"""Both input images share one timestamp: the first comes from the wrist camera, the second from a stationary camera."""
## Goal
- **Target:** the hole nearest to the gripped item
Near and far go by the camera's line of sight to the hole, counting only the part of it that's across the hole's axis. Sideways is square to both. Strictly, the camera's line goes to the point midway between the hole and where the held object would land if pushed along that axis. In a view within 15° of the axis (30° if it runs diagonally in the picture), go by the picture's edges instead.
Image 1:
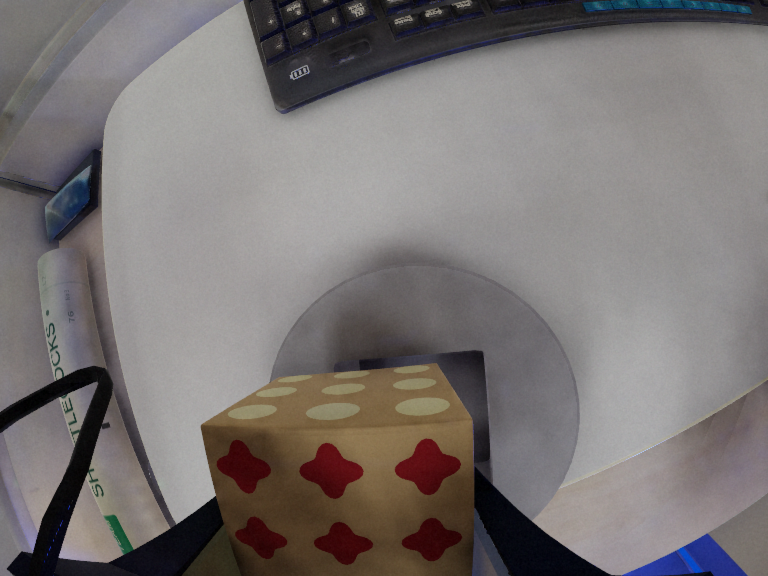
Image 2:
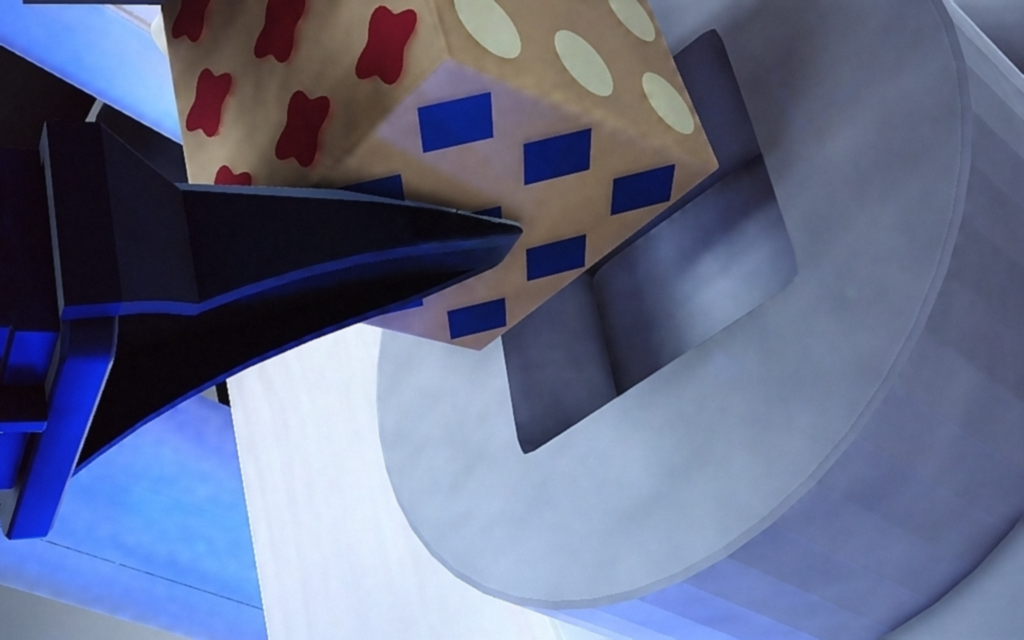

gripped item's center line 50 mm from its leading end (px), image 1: (347, 525)

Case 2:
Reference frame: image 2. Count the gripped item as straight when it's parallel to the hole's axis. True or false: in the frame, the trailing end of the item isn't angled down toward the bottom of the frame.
False

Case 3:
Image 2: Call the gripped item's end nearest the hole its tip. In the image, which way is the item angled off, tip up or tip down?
Tip up
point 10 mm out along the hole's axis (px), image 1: (408, 440)

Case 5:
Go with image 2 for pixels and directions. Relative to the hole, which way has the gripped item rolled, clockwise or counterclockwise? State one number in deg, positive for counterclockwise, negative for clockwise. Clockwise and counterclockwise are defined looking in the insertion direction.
-0.9
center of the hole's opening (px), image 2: (619, 237)

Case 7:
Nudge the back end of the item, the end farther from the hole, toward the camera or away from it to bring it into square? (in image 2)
Away from it
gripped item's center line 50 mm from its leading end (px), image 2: (320, 43)
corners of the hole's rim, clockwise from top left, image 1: (331, 361), (484, 347), (494, 493), (350, 496)
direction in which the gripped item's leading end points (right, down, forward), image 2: [0.70, 0.18, 0.69]
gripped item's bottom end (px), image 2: (548, 136)

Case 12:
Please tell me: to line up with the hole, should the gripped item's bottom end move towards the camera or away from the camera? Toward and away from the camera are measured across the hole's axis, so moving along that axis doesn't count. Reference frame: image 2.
towards

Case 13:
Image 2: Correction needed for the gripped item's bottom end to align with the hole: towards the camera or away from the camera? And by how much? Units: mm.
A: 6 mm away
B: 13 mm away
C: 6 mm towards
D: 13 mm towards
D
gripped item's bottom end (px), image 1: (364, 444)
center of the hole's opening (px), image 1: (413, 431)

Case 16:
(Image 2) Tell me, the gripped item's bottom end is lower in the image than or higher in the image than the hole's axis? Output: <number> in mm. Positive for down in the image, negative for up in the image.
-8
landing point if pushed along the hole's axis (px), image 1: (375, 431)
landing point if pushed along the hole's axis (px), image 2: (606, 175)
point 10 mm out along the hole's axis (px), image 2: (581, 212)
